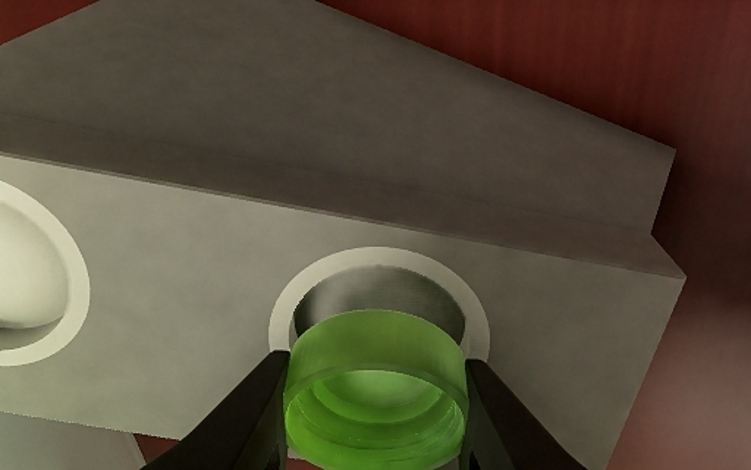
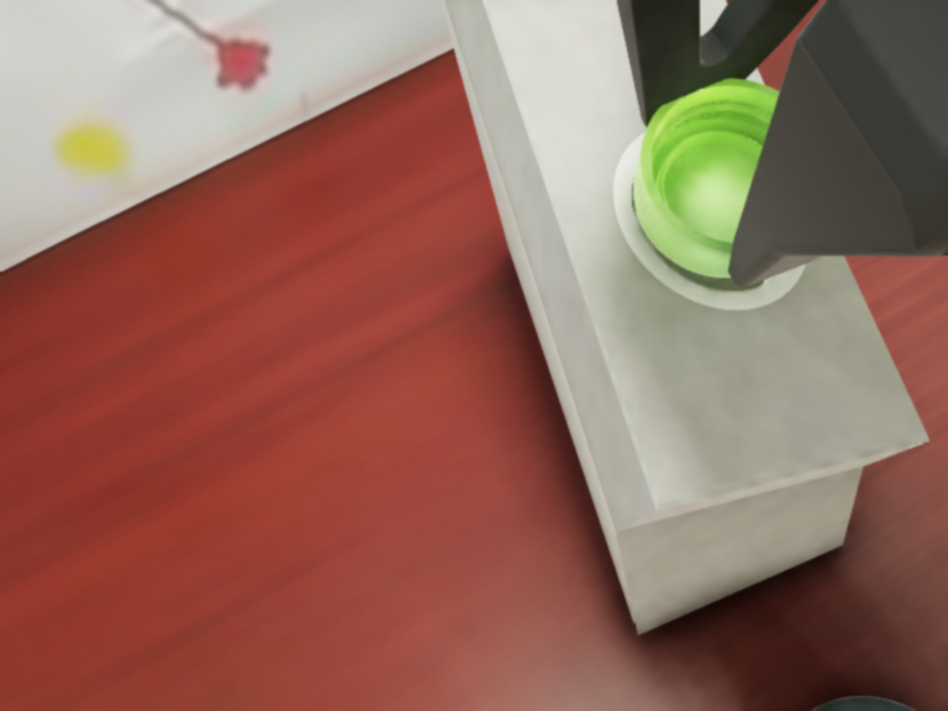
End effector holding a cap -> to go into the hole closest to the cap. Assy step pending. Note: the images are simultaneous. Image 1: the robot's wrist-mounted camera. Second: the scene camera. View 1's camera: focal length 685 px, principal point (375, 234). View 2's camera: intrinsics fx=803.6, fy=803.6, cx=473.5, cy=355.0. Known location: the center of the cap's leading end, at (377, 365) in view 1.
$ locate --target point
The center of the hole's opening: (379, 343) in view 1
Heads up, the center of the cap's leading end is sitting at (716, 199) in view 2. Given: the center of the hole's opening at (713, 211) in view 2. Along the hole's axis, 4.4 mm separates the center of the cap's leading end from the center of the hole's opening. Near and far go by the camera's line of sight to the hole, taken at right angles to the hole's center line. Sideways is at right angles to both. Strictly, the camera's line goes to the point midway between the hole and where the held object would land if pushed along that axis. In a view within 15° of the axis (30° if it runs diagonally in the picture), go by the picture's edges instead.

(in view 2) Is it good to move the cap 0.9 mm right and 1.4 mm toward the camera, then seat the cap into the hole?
No. That move goes the wrong way. Tilt the cap's back end 6° right and 13° away from the camera, pivoting on its leading end. Shift the cap 0.9 mm right and 1.4 mm away from the camera. Then push it straight in.
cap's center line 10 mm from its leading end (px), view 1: (376, 413)
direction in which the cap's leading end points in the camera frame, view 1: [0.02, -0.62, 0.78]
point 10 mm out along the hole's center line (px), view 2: (740, 179)
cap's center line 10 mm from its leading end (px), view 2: (731, 171)
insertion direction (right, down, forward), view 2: [-0.19, 0.37, 0.91]
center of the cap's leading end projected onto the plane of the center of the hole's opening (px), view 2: (705, 212)
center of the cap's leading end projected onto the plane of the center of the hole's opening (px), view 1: (377, 351)
